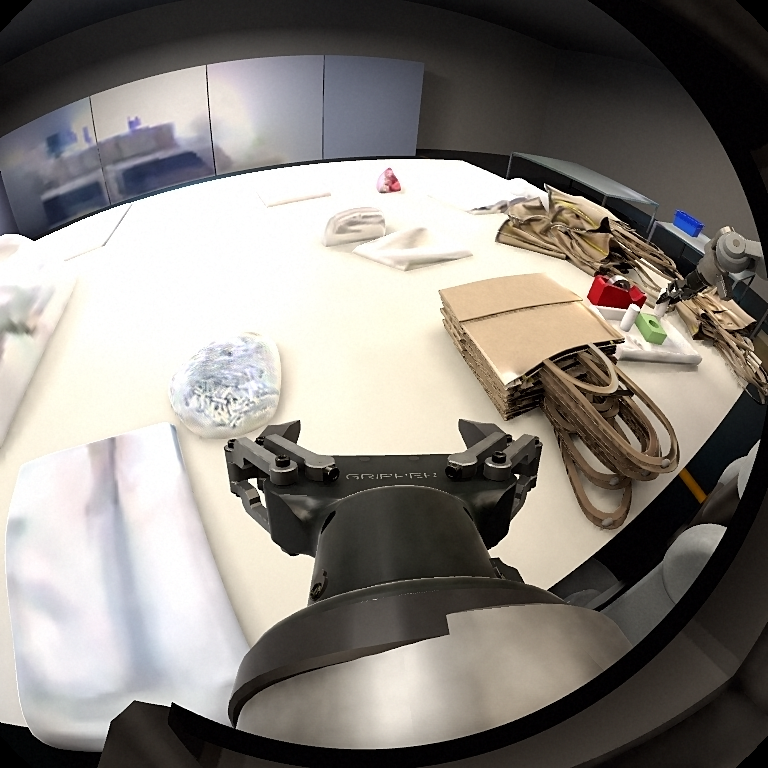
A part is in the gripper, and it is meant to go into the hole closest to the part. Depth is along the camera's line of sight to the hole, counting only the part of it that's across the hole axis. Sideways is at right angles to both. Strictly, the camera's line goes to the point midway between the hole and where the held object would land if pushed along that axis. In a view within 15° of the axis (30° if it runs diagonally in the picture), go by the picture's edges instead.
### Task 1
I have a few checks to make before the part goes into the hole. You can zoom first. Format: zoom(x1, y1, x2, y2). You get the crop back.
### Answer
zoom(610, 270, 710, 370)
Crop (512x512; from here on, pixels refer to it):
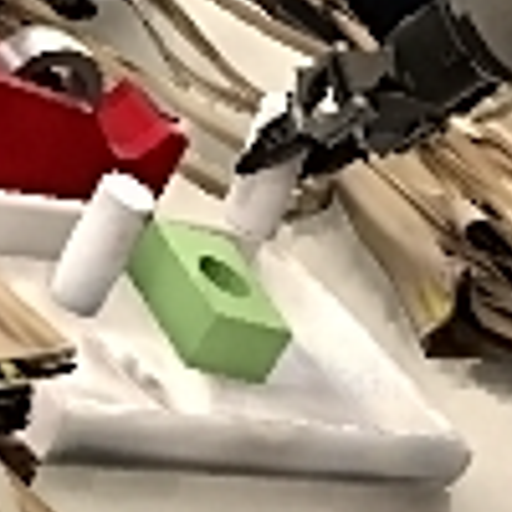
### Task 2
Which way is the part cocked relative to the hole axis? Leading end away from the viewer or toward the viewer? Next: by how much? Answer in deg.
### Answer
toward, 5 degrees
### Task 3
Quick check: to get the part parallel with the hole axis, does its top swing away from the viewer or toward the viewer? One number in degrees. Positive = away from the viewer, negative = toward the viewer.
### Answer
-5
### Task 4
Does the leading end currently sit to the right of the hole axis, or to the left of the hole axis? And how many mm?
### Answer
Unclear from this view: probably between 5.0 mm left and 8.0 mm right. A closer look or another angle would help.
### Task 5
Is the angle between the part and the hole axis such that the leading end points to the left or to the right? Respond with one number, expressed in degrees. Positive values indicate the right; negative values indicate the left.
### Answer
8
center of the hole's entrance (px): (224, 277)
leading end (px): (247, 227)
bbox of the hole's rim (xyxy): [197, 256, 251, 298]
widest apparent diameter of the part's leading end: 57 px
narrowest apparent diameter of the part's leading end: 15 px
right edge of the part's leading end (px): (273, 240)
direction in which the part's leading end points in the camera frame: [-0.04, 0.79, 0.61]
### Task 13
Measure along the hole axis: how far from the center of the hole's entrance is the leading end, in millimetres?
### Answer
Unclear from this far: probably 0 to 101 mm. A closer look would settle it.
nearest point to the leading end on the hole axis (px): (250, 229)
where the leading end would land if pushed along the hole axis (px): (221, 274)
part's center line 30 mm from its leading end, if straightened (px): (270, 185)
